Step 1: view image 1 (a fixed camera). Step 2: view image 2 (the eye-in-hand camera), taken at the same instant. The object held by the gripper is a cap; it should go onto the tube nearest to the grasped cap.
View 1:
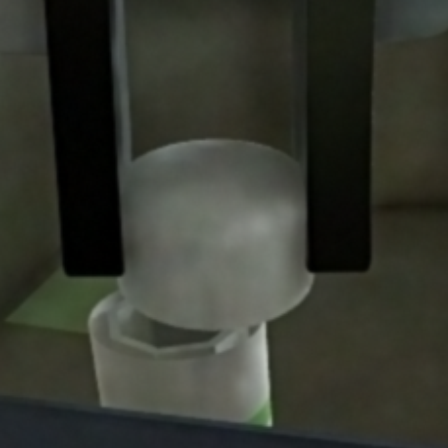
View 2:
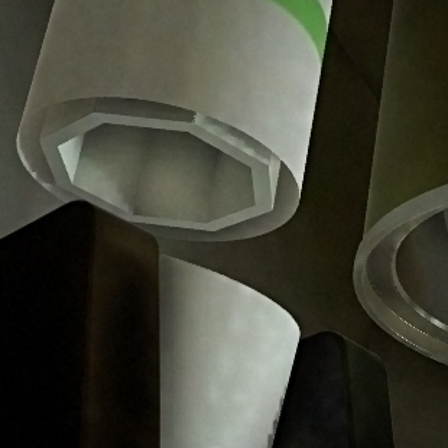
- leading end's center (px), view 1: (214, 273)
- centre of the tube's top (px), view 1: (175, 315)
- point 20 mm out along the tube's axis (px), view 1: (162, 177)
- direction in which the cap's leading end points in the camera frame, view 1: [0.10, 0.84, 0.54]
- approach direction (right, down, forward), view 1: [0.11, 0.90, 0.42]
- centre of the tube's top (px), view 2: (157, 176)
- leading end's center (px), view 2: (159, 295)
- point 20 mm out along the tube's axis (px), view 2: (108, 413)
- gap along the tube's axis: 7.6 mm
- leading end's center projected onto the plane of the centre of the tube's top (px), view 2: (175, 213)
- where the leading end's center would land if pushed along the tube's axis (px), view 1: (218, 325)

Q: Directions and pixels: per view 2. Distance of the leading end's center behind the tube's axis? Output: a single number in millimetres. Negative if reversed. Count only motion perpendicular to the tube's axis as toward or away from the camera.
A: 6.2

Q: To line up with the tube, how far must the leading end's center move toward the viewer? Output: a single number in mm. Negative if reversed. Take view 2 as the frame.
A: 6.2

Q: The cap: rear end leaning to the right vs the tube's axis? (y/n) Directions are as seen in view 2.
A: no

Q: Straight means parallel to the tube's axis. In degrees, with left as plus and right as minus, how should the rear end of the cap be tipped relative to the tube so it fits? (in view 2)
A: -4°

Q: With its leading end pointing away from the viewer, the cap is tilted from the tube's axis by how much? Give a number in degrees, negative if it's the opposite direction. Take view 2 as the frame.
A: -7

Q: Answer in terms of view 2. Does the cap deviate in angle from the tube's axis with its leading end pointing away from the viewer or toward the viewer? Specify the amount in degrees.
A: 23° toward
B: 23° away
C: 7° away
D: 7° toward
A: D

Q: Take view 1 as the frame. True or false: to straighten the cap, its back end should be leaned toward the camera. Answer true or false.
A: false

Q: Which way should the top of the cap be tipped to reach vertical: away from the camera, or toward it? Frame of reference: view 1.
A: away

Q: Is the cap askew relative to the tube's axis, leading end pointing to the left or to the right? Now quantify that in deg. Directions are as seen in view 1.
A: 1° left
